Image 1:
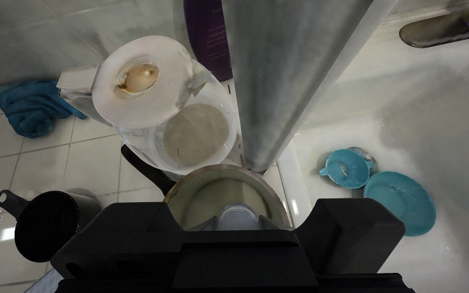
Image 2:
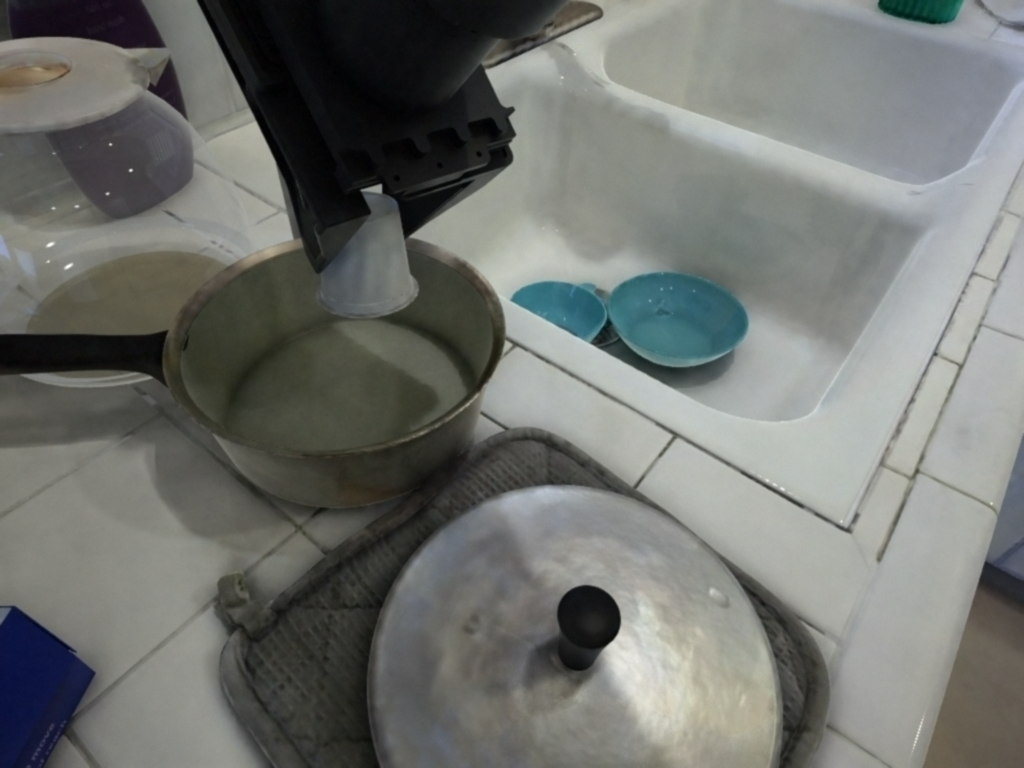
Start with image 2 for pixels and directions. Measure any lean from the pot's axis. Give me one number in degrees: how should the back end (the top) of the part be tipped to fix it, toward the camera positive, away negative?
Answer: +8°
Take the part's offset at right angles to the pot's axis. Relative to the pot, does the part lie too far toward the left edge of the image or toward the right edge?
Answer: It lies too far toward the right edge.
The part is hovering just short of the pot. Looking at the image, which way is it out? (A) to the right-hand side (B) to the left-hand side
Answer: A
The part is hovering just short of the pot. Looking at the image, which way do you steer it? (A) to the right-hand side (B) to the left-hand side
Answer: B
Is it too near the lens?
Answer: No
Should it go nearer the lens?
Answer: Yes
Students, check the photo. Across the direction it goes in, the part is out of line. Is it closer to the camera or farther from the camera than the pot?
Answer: Farther
